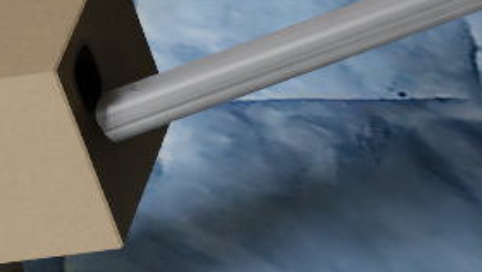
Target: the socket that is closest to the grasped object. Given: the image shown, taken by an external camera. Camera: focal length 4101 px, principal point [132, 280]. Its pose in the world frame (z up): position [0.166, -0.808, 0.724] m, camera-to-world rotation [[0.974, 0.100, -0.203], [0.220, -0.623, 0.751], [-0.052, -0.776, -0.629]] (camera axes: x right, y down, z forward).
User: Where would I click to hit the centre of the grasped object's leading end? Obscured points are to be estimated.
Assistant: [105, 119]

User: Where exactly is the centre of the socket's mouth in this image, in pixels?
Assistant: [88, 78]

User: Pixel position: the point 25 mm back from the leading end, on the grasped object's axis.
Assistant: [237, 71]

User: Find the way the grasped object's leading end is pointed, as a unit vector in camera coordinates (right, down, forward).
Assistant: [-0.86, 0.29, 0.42]

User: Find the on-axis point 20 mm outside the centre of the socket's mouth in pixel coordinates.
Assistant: [201, 62]

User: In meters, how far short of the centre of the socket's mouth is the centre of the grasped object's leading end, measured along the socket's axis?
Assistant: 0.0015 m

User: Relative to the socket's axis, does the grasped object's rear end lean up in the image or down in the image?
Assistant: Up

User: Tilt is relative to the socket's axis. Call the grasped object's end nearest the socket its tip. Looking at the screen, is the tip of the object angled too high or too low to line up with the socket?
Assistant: Too low

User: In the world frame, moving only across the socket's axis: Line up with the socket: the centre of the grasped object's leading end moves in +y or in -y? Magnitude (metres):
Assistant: 0.0026 m +y

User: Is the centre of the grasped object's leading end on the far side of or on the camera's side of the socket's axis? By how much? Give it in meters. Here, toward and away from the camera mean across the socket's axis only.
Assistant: 0.0015 m to the far side

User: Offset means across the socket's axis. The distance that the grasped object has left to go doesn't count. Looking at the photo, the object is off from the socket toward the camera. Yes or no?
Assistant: No

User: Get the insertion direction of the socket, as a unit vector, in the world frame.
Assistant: [-0.96, 0.00, -0.27]

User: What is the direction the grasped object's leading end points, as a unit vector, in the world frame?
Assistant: [-0.89, -0.05, -0.45]

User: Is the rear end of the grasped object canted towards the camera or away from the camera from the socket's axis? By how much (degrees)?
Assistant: 4° towards

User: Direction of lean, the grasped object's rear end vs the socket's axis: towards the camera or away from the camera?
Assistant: Towards

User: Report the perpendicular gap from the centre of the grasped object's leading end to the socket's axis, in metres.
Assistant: 0.0071
